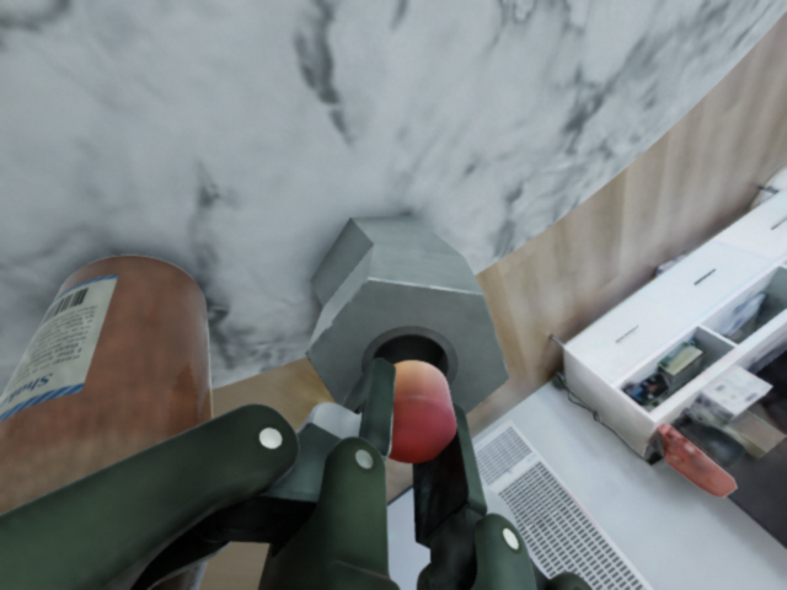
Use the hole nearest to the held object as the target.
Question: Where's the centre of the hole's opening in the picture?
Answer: (409, 367)

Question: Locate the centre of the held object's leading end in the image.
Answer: (411, 391)

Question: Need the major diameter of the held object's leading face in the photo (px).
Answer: 74

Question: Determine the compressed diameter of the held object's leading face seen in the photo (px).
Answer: 61

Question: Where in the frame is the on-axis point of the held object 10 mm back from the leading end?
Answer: (412, 411)

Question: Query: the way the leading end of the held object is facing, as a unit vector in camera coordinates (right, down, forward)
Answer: [0.01, -0.35, 0.93]

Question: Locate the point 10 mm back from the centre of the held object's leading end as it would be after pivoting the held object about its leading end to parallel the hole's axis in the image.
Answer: (412, 414)

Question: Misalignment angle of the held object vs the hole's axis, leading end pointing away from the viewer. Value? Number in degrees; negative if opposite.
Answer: 5.3
